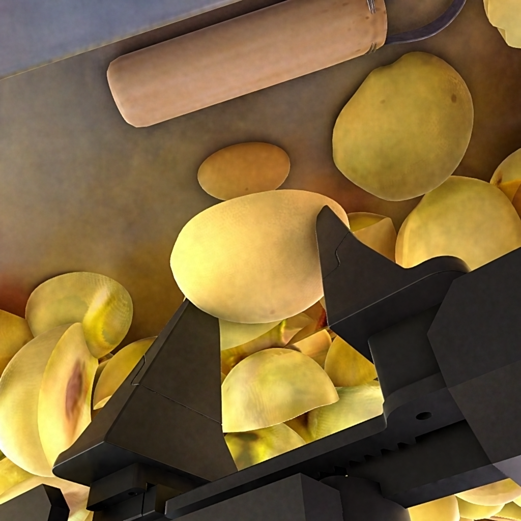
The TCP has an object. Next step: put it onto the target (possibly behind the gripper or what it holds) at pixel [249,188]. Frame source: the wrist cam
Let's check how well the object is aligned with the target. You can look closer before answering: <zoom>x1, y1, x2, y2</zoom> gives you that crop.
<zoom>120, 130, 400, 410</zoom>
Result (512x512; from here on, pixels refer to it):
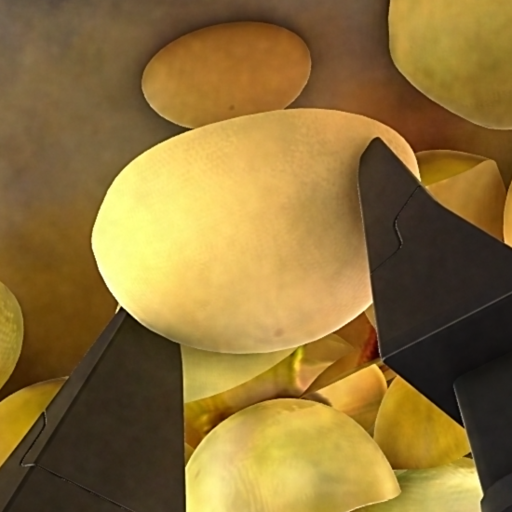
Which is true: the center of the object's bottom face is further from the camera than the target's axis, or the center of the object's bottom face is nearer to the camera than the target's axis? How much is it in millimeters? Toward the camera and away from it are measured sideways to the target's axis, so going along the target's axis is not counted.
further, 2 mm
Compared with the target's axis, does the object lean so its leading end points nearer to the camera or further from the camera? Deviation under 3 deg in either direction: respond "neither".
nearer
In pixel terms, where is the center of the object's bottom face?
[256, 213]
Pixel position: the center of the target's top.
[236, 107]
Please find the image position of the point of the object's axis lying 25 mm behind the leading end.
[284, 312]
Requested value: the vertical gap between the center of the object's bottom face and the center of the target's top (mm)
32 mm
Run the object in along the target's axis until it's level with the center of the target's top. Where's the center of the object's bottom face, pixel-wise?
[228, 116]
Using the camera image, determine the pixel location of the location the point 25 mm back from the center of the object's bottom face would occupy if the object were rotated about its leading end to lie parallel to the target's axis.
[283, 305]
